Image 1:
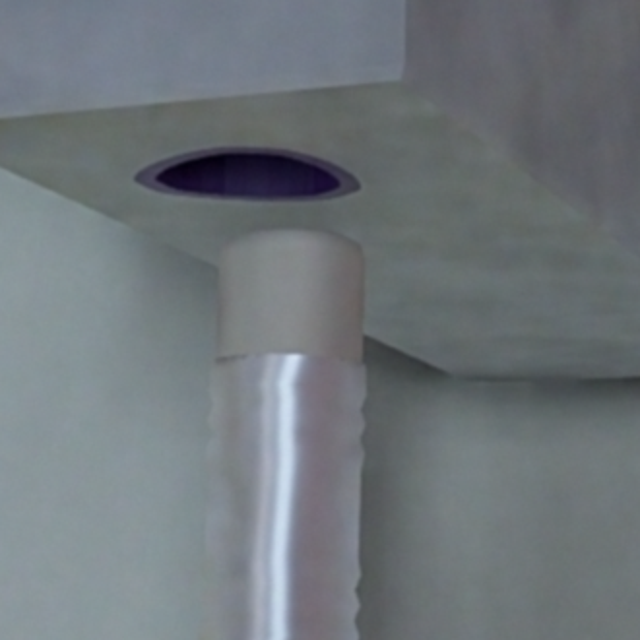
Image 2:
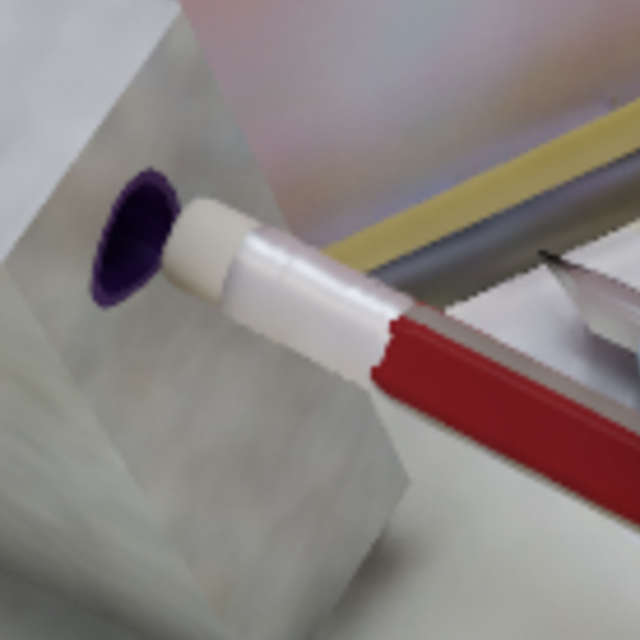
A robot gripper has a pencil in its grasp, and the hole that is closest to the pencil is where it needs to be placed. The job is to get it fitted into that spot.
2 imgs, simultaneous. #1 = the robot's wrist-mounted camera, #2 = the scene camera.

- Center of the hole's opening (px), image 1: [249, 177]
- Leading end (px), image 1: [294, 234]
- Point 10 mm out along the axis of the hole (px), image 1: [241, 392]
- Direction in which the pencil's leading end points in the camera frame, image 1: [0.03, -0.98, 0.19]
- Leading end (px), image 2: [184, 235]
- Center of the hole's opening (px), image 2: [136, 238]
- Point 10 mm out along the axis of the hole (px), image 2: [249, 288]
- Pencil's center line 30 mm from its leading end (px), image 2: [533, 415]
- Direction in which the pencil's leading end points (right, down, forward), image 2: [-0.84, -0.37, 0.40]
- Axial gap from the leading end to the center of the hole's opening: 2.7 mm
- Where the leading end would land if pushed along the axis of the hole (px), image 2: [154, 222]
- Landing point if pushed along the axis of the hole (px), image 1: [295, 178]
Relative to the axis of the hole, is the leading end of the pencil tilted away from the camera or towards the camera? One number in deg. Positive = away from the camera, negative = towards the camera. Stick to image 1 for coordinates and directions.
-4
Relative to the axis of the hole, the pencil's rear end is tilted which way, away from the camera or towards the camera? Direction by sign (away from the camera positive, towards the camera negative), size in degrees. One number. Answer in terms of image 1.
4
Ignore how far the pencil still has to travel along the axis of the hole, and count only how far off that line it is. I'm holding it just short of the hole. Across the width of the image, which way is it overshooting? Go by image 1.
To the right.
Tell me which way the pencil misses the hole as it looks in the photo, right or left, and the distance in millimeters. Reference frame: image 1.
Right, 2.2 millimeters
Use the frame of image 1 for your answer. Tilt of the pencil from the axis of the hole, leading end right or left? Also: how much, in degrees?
Right, 1°
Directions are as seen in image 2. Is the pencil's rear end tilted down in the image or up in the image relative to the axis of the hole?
Down
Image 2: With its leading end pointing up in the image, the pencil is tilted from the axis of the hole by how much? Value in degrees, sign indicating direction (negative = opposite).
3
